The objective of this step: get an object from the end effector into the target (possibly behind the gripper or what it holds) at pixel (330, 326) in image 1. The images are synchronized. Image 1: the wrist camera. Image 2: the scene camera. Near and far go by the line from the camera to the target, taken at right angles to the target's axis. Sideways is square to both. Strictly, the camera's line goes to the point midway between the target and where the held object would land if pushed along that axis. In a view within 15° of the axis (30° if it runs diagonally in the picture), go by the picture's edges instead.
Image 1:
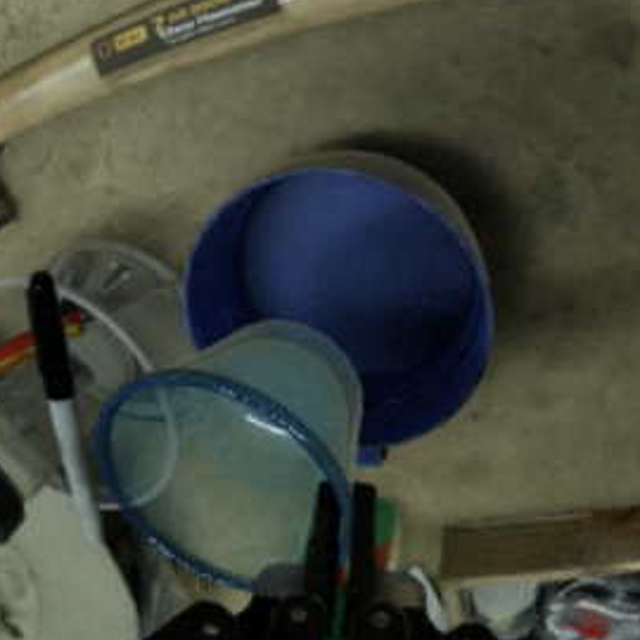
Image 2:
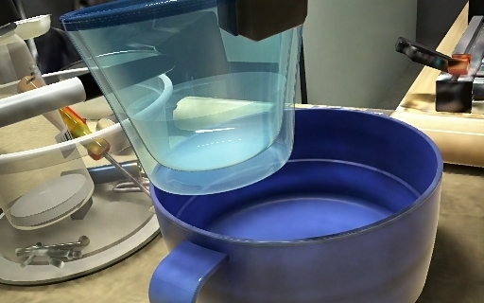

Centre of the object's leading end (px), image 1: x=291, y=384
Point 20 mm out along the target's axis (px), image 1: x=316, y=356
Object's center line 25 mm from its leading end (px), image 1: x=263, y=425
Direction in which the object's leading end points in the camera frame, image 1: [0.34, -0.55, 0.77]
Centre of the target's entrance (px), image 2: x=290, y=158
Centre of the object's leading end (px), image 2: x=221, y=165
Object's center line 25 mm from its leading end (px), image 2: x=207, y=99
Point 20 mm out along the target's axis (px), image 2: x=285, y=108
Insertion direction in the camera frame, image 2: [0.13, 0.90, 0.42]
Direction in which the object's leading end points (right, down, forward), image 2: [0.18, 0.92, 0.34]
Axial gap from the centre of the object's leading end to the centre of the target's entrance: 4 mm
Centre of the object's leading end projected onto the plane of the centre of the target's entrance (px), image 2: x=222, y=174
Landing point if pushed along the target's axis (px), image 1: x=294, y=378

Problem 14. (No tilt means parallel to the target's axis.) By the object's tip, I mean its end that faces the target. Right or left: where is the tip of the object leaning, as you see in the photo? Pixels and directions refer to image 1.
right

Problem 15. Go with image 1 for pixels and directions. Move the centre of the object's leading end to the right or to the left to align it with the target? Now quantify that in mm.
3 mm right

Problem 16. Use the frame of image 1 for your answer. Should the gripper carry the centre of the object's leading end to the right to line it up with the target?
Yes

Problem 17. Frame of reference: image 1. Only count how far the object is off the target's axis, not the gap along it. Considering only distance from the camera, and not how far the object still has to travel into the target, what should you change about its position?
Move it closer to the camera

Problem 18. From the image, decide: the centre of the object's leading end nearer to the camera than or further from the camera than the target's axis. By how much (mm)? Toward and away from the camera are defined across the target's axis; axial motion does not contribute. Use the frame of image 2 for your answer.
6 mm nearer

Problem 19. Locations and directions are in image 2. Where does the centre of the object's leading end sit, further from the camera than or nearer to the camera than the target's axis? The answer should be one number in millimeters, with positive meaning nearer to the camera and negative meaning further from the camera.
6
